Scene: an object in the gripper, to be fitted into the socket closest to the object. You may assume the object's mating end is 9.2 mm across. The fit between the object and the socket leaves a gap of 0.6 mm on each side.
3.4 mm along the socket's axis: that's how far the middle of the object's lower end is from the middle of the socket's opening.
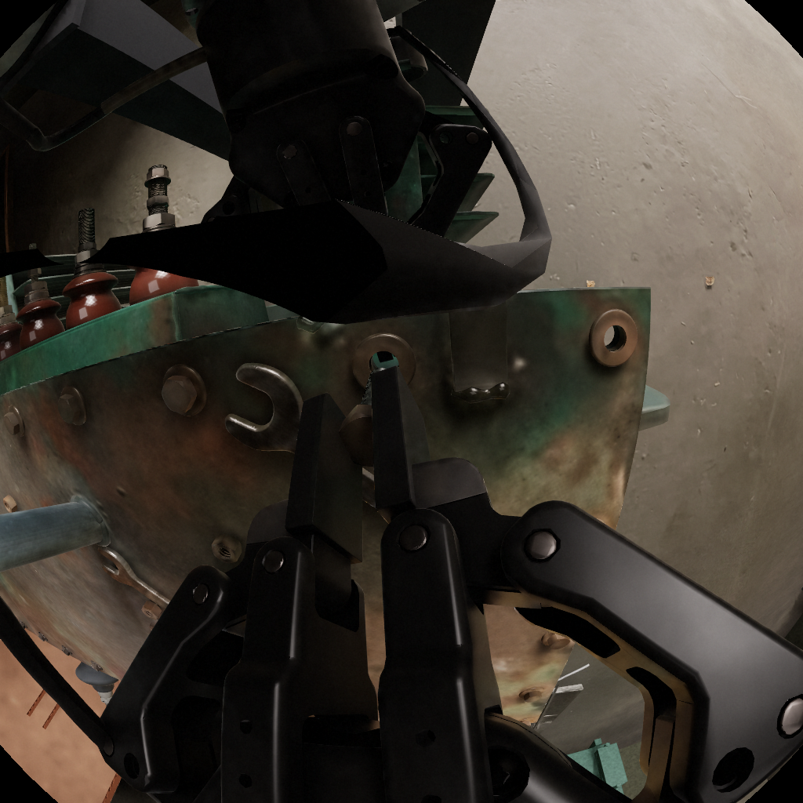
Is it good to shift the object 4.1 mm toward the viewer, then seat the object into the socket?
Yes. It's already straight, so go ahead.
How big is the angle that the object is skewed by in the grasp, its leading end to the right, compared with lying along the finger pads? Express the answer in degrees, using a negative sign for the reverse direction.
-2
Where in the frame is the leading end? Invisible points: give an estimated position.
[381, 378]
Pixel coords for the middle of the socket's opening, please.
[383, 365]
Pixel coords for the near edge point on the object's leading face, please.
[384, 367]
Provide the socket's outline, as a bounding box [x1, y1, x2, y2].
[368, 351, 398, 380]
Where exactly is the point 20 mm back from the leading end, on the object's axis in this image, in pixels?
[376, 400]
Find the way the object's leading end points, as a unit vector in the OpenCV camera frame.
[0.02, -0.39, 0.92]
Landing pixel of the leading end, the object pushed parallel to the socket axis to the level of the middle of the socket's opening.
[382, 376]
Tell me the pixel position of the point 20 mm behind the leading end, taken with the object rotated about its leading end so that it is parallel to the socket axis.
[376, 398]
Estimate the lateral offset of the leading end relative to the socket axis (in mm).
4.1
